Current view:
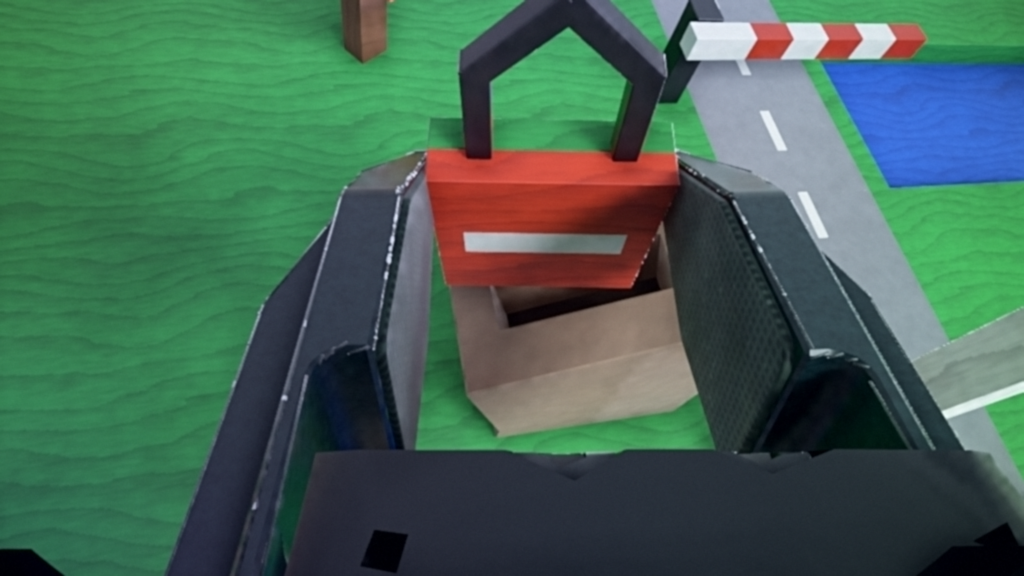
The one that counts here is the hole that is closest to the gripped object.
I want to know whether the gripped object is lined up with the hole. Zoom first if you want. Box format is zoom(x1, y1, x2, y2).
zoom(260, 0, 830, 570)
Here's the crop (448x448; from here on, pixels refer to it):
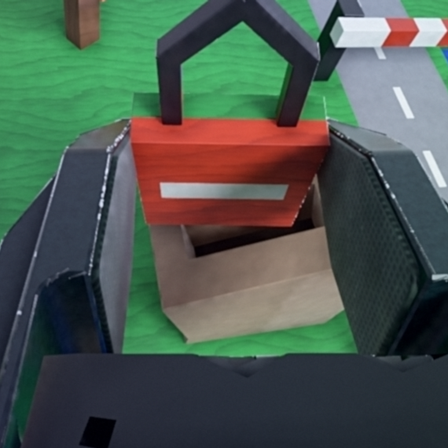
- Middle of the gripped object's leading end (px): (218, 204)
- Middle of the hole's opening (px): (251, 221)
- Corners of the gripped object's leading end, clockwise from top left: (148, 183), (288, 186), (291, 226), (145, 224)
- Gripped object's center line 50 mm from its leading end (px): (234, 75)
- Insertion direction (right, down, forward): [0.17, 0.41, 0.89]
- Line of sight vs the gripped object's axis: 26°
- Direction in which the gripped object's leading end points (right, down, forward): [-0.02, 0.40, 0.92]
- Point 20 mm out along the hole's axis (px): (245, 186)
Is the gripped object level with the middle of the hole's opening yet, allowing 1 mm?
No
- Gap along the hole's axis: 0.95 cm
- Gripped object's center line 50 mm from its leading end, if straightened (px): (179, 73)
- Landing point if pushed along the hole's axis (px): (223, 220)
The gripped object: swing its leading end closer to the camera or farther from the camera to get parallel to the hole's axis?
Closer
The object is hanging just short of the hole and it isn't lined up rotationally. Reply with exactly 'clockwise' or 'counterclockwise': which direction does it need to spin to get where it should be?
counterclockwise
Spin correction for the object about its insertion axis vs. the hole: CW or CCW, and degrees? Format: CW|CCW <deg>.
CCW 12
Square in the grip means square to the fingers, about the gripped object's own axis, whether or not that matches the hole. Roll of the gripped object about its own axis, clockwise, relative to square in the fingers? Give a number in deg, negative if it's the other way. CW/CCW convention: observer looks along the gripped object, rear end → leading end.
+2
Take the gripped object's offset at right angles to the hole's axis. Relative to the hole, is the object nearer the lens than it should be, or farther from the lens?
Farther
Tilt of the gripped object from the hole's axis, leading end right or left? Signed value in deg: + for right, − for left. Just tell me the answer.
-10
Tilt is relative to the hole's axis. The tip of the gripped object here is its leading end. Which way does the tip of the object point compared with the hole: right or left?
Left
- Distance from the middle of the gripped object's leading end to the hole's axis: 0.81 cm
